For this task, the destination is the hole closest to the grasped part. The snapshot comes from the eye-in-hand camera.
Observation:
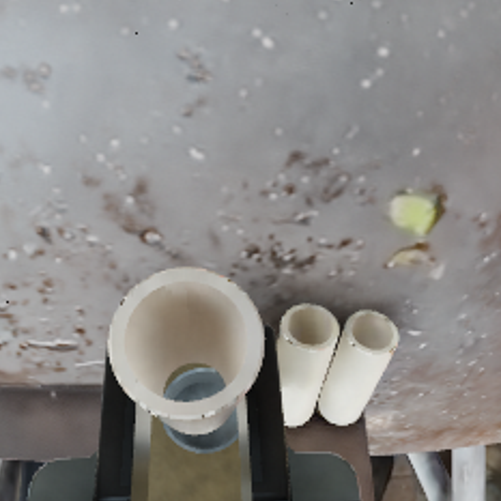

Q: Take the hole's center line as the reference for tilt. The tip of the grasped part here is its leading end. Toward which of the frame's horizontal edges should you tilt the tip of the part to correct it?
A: Toward the bottom edge

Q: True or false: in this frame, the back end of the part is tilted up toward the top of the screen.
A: False

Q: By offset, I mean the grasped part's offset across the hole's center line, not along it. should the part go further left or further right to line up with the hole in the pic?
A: further right

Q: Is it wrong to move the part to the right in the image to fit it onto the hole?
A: No
